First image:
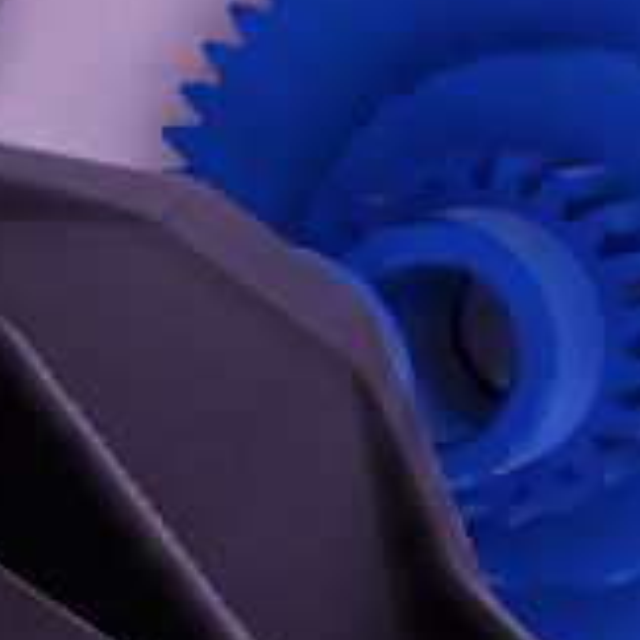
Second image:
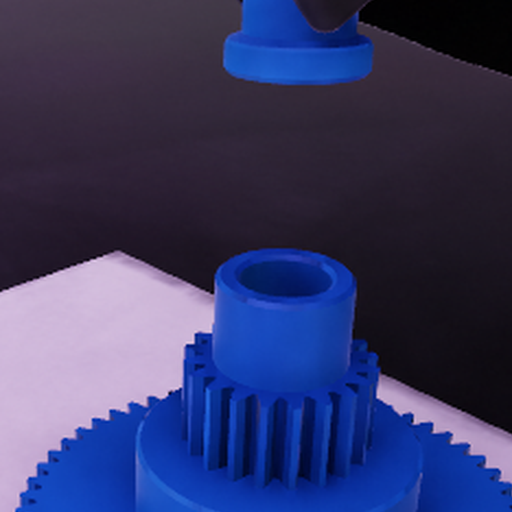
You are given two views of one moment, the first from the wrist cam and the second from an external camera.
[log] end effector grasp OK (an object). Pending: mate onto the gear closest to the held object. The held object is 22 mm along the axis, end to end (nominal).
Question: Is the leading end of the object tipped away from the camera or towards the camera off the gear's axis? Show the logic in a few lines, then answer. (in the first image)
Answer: Leading end at [284, 391]
10 mm back along its center line: [191, 417]
If it were straight, that would be at [208, 410]
The difference has a component of 18.9 px away from the camera
At about 19.8 px/mm, that's 18.9 / 19.8 = 1.0 mm
Its back end leans asin(1.0 / 10) = 6° that way, so its leading end points towards the camera
=> Towards
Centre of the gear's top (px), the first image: [422, 353]
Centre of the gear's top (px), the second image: [285, 274]
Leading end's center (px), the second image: [297, 72]
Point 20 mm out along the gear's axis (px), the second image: [297, 94]
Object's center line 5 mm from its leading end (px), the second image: [299, 20]
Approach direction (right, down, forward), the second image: [-0.01, 0.88, 0.47]
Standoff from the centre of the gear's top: 22.2 mm
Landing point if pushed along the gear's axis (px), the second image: [284, 275]
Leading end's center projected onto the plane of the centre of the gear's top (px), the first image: [424, 355]
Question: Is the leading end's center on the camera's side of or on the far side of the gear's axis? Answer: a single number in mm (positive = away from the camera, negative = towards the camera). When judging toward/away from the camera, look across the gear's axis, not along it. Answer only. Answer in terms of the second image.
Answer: -0.1
